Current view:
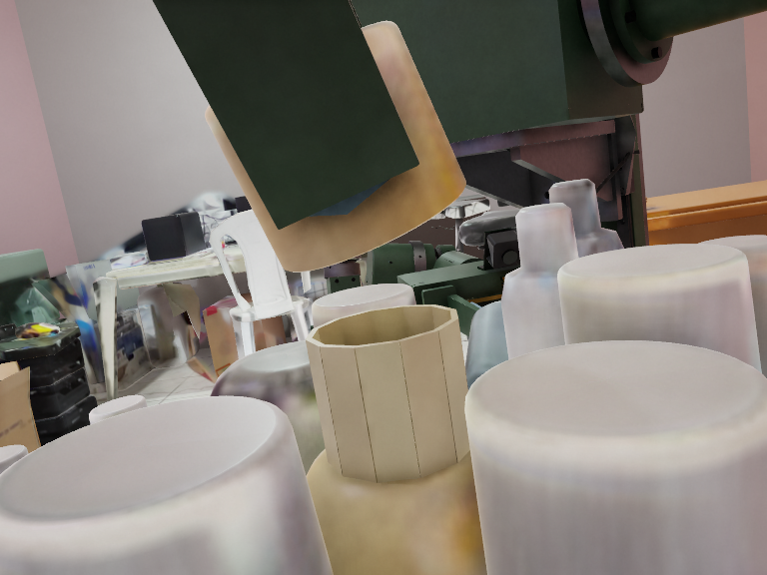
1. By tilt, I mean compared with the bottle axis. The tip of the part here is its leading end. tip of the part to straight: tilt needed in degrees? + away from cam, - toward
-8°
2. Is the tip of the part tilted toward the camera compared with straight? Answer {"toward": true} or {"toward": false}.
{"toward": false}
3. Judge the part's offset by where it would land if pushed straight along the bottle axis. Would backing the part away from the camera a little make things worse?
No
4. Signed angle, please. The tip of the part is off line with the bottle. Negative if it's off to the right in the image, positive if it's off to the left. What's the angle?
-16°
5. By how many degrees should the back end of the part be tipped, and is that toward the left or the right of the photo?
16°, toward the right.
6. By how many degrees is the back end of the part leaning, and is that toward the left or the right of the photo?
16°, toward the left.
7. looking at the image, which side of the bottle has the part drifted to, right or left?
right
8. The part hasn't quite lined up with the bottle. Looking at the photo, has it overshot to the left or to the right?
It has overshot to the right.
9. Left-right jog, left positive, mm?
1.5 mm
